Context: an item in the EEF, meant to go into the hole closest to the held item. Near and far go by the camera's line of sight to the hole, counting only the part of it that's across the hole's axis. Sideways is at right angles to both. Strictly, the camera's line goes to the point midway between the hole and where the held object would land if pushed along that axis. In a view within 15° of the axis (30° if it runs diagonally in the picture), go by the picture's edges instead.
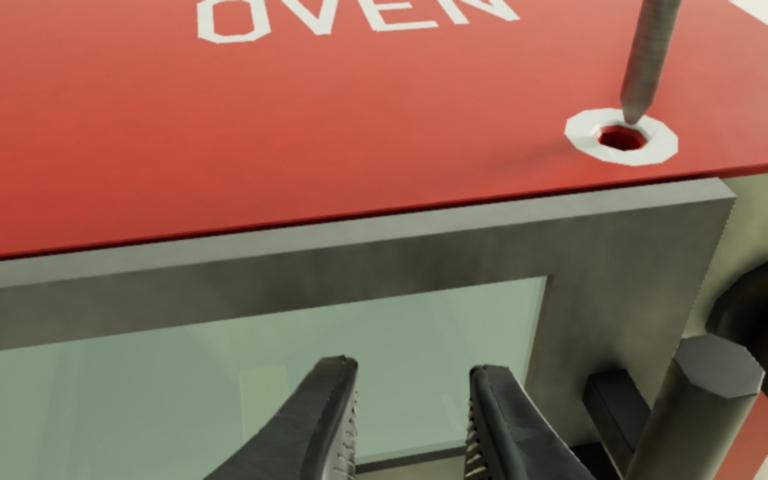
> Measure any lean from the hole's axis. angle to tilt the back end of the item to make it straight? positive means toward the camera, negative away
+1.5°

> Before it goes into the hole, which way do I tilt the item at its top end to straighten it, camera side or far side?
Camera side

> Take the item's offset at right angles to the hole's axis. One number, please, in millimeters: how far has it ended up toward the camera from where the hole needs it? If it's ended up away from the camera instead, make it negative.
-1.3 mm

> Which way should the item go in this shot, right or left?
It should go left.

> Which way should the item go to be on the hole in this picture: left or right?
left

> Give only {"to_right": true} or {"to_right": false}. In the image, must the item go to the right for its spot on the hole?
{"to_right": false}
